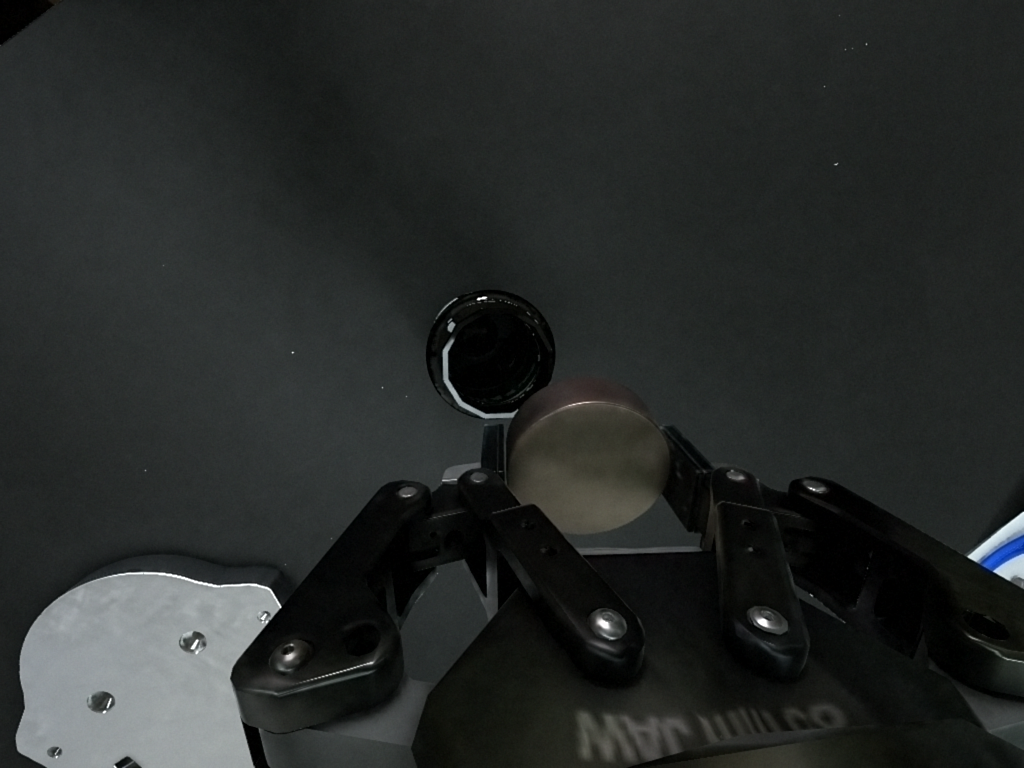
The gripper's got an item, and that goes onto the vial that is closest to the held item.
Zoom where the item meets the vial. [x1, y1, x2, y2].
[400, 220, 760, 580]
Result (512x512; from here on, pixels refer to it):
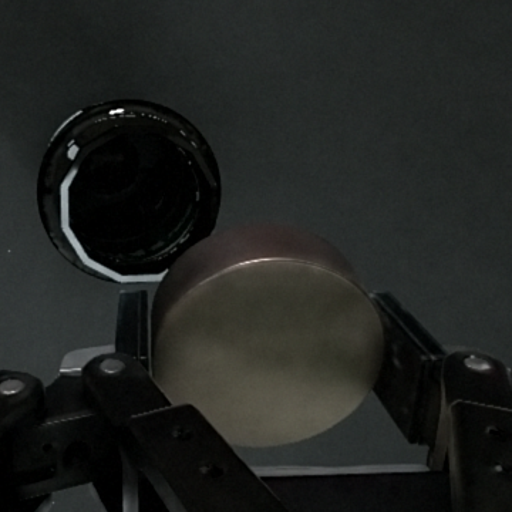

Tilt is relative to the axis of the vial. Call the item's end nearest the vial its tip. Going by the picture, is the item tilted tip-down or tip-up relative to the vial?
tip-up

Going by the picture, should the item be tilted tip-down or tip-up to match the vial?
tip-down

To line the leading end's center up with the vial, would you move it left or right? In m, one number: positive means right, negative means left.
-0.0256

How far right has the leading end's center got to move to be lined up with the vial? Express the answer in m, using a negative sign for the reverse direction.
-0.0256

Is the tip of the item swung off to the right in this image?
Yes.

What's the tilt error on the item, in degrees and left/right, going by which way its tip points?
6.7° right

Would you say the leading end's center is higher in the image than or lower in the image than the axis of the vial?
Lower

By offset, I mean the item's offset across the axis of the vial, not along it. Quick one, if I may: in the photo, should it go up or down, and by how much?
Up, 24.1 mm

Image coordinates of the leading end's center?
(256, 317)

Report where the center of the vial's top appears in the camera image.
(140, 205)

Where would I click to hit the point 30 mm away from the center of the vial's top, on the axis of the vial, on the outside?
(154, 223)

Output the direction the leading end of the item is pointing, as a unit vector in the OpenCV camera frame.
[-0.02, -0.46, 0.89]

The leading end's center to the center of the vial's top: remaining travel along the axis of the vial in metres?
Unclear when looking along the axis: probably 0.0270 to 0.0470 m. A side view would help.

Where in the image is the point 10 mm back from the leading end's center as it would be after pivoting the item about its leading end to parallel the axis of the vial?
(268, 330)

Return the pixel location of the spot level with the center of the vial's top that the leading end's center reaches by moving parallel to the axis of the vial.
(222, 280)

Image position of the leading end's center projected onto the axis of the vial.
(157, 227)
